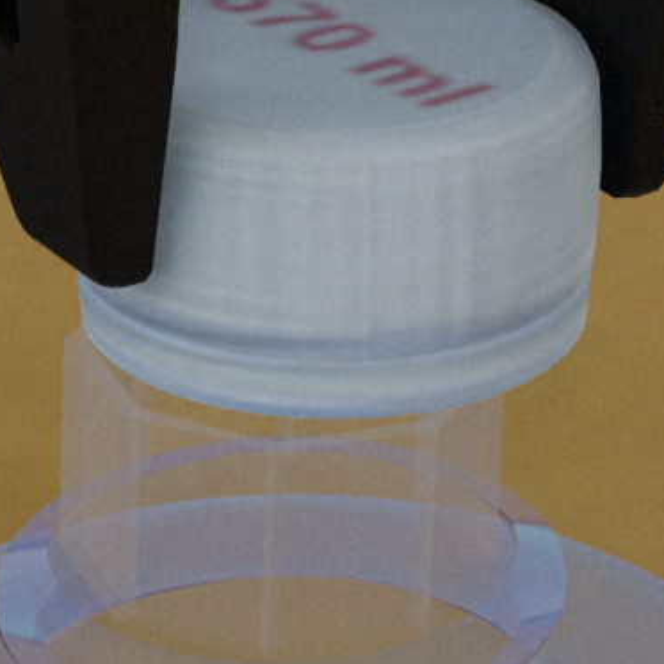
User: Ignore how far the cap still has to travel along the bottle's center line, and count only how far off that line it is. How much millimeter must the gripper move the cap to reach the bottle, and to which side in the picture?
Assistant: 3 mm to the left
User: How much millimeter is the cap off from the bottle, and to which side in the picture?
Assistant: 3 mm to the right
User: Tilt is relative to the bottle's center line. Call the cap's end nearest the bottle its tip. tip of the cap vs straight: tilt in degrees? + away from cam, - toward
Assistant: -3.5°
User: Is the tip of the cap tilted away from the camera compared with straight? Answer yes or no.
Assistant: no
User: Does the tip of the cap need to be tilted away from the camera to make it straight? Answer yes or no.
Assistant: yes
